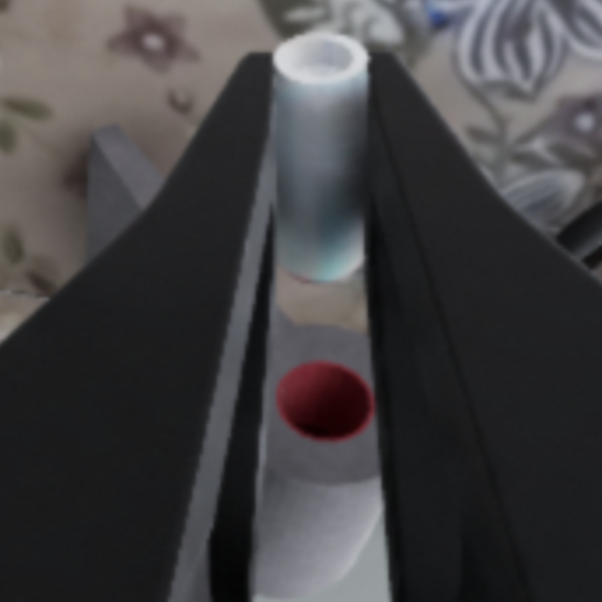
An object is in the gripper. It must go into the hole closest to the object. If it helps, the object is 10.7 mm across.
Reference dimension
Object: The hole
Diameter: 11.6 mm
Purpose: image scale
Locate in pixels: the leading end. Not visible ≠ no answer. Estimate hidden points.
(319, 256)
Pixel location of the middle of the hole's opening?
(325, 401)
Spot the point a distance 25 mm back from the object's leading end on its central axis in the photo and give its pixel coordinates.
(320, 83)
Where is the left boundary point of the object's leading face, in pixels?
(273, 248)
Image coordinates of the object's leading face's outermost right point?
(366, 262)
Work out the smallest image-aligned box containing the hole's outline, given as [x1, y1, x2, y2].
[280, 364, 370, 438]
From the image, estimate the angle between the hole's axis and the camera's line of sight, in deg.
33°
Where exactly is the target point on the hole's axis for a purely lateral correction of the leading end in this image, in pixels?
(362, 293)
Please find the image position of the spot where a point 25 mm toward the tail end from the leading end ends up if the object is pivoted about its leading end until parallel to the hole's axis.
(360, 98)
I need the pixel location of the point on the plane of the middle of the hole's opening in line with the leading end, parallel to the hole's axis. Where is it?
(288, 366)
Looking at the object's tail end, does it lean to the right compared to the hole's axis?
No
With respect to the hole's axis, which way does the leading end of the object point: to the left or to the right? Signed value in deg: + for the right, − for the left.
10
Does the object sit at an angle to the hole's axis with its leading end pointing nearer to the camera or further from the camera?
Nearer
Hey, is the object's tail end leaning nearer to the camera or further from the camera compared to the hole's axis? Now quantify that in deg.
Further, 3°
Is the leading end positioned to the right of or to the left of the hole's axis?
Left
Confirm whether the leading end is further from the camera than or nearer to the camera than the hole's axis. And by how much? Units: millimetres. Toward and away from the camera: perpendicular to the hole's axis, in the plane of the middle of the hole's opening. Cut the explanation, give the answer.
Further, 4 mm
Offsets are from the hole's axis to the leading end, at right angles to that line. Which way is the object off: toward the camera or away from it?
Away from the camera, 4 mm.
